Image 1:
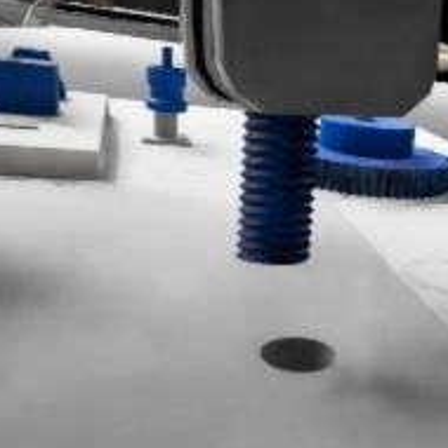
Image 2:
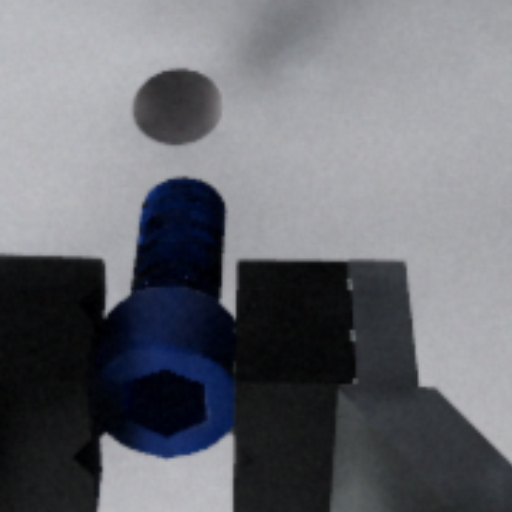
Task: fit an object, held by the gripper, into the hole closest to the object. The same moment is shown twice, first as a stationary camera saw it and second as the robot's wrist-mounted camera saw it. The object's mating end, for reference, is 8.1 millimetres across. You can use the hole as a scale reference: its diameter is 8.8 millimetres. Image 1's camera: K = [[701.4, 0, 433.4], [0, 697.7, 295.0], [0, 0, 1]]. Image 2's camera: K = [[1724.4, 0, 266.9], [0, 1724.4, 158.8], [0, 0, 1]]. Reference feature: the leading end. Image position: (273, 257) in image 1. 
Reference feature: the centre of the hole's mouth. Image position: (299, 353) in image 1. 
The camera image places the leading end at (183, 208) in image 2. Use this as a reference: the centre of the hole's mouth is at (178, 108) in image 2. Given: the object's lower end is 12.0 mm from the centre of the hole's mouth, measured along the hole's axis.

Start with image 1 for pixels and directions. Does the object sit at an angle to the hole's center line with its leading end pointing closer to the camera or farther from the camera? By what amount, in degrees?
7.3 deg closer
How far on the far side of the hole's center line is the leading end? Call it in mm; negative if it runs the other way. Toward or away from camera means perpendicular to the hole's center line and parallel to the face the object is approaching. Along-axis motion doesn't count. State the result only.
-1
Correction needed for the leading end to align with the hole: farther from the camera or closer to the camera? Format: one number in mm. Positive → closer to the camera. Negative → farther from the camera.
-1
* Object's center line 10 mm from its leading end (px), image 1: (278, 168)
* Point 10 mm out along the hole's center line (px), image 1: (306, 275)
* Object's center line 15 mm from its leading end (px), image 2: (174, 304)
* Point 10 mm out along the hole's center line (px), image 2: (185, 164)
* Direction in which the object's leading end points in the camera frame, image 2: [0.01, -0.55, 0.83]
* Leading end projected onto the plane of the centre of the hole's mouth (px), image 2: (175, 139)
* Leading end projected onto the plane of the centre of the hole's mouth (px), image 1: (266, 353)
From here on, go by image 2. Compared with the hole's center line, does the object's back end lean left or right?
Left
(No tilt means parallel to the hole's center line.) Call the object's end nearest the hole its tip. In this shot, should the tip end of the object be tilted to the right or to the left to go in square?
It should be tilted to the left.
